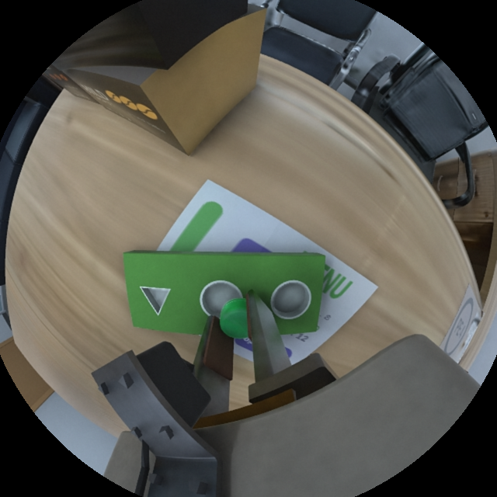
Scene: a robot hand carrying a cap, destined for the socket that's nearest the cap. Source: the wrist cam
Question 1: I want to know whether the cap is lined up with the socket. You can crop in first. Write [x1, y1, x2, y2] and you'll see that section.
[150, 250, 290, 390]
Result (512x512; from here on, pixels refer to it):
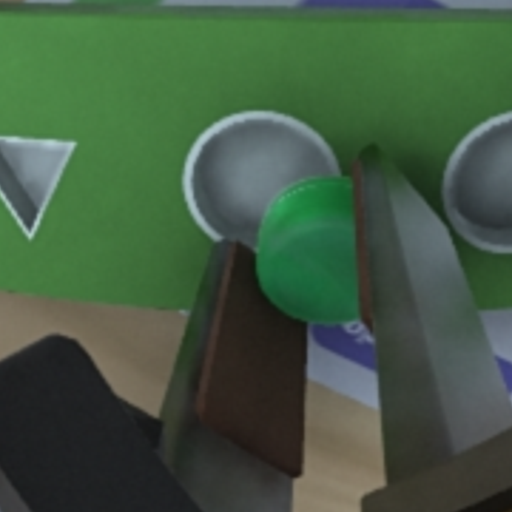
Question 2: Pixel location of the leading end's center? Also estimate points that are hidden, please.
(329, 231)
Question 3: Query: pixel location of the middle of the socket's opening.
(262, 187)
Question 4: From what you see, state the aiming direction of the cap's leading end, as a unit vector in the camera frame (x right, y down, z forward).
[-0.06, -0.28, 0.96]
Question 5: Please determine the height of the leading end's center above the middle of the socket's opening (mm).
3
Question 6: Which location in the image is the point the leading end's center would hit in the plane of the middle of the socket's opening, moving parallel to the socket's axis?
(329, 224)
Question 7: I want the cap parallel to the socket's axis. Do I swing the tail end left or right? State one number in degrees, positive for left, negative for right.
2
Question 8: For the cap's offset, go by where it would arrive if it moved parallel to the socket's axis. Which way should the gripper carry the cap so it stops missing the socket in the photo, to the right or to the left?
It should carry it to the left.
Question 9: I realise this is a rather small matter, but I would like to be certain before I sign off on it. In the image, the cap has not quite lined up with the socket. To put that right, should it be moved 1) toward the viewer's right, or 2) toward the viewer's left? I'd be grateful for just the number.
2
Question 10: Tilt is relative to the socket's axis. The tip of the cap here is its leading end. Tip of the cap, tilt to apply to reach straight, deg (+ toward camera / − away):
-10°
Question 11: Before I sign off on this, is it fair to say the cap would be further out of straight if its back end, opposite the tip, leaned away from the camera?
Yes
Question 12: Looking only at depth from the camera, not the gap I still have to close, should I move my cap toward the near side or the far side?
Toward the near side.
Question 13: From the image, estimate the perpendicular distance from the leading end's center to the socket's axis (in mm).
17
